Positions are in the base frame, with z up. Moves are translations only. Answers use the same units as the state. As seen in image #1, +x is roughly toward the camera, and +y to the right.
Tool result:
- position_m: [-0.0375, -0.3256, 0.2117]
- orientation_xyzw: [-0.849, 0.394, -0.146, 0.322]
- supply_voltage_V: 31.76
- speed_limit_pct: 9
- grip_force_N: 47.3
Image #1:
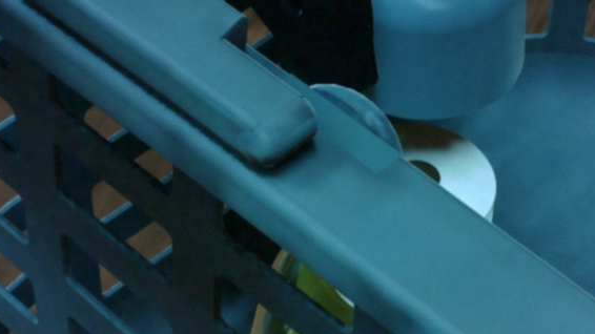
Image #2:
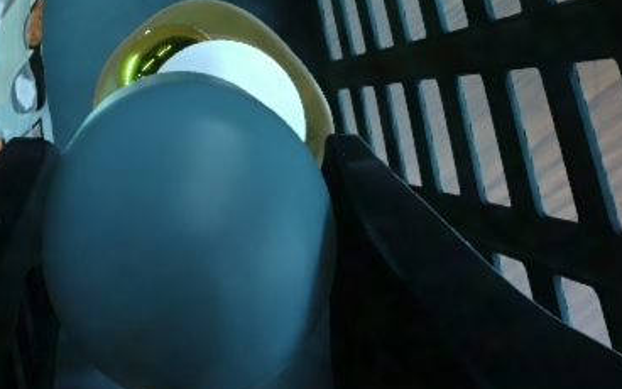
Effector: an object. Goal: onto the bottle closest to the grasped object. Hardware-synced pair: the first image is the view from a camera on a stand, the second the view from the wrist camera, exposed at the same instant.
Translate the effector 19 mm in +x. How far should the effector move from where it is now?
[0.0190, 0.0000, 0.0000]

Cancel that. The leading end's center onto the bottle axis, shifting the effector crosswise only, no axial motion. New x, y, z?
[-0.0262, -0.3252, 0.2117]
